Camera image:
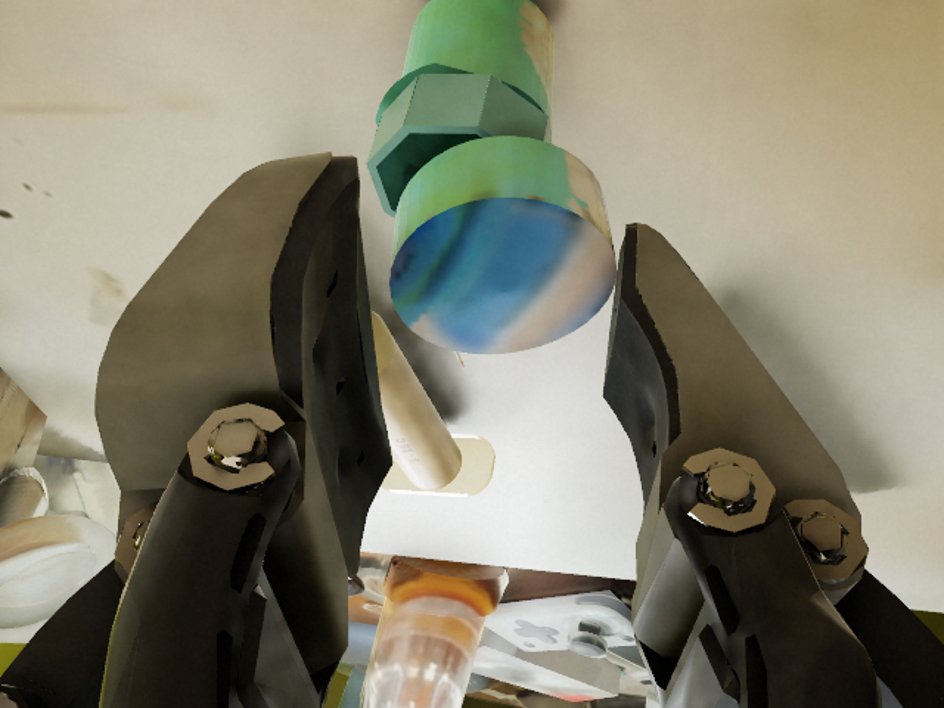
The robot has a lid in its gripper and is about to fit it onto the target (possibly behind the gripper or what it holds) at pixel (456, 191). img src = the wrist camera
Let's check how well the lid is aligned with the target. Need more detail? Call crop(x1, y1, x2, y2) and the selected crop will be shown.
crop(250, 10, 710, 470)
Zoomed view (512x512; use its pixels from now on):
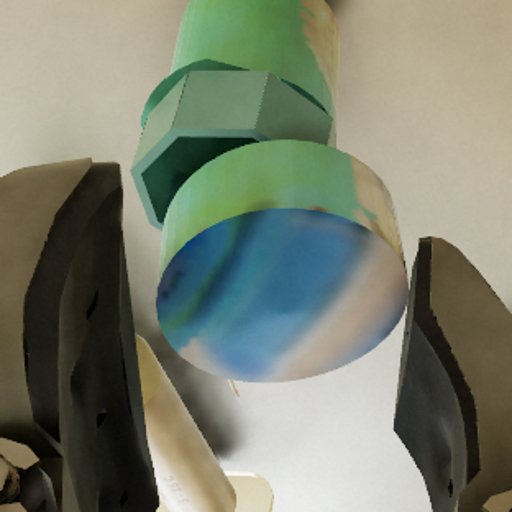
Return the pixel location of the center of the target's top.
(230, 201)
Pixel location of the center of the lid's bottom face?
(277, 237)
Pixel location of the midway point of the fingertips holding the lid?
(277, 246)
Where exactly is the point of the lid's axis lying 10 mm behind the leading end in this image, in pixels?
(276, 289)
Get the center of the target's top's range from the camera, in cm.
13.8 cm
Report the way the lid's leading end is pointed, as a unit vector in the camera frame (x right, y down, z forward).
[0.04, -0.76, 0.64]
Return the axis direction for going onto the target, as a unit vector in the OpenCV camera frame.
[0.17, -0.85, 0.50]
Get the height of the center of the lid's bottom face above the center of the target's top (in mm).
4.6 mm
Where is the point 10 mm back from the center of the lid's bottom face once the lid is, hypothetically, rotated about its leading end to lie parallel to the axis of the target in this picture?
(265, 297)
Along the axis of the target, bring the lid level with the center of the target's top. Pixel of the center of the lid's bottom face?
(283, 210)
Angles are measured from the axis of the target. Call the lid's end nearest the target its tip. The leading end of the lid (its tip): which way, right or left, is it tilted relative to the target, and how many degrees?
Left, 6°
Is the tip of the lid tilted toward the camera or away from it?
away
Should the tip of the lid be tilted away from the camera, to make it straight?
No
